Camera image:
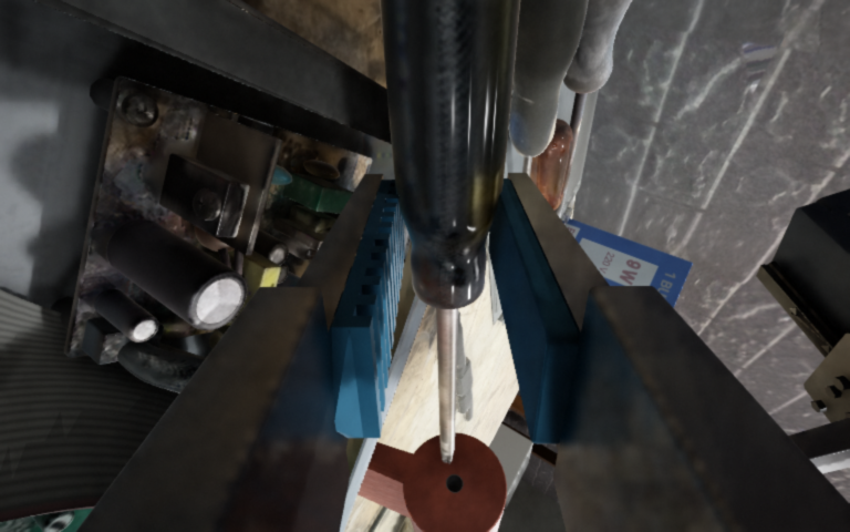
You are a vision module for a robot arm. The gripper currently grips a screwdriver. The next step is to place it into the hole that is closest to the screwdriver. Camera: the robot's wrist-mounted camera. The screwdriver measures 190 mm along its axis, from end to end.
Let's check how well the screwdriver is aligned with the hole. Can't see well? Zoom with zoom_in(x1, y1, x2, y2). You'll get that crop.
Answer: zoom_in(360, 410, 480, 530)
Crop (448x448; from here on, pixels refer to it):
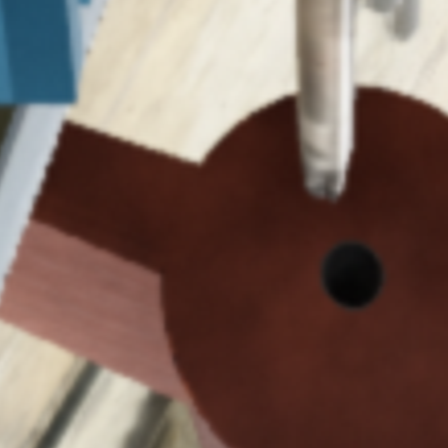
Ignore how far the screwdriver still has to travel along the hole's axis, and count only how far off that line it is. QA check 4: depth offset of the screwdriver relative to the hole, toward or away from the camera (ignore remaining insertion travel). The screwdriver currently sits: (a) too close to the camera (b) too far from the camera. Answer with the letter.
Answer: b
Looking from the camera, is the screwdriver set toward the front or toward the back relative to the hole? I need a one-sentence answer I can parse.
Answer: It is set toward the back.
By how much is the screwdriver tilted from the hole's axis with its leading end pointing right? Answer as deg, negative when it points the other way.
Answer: -1
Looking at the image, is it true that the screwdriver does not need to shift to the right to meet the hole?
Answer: No
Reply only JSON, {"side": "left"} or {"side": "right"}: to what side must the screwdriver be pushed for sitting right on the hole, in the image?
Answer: {"side": "right"}
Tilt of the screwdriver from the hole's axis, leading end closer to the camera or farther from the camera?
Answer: closer
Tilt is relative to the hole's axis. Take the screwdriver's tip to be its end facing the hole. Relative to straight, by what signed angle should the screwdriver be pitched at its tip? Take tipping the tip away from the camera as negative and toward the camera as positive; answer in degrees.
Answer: -3°
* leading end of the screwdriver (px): (326, 191)
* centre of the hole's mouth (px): (352, 275)
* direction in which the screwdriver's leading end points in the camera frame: [0.03, 0.71, 0.71]
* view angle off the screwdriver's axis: 21 deg
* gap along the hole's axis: 10.1 mm
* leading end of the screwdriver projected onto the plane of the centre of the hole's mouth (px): (327, 224)
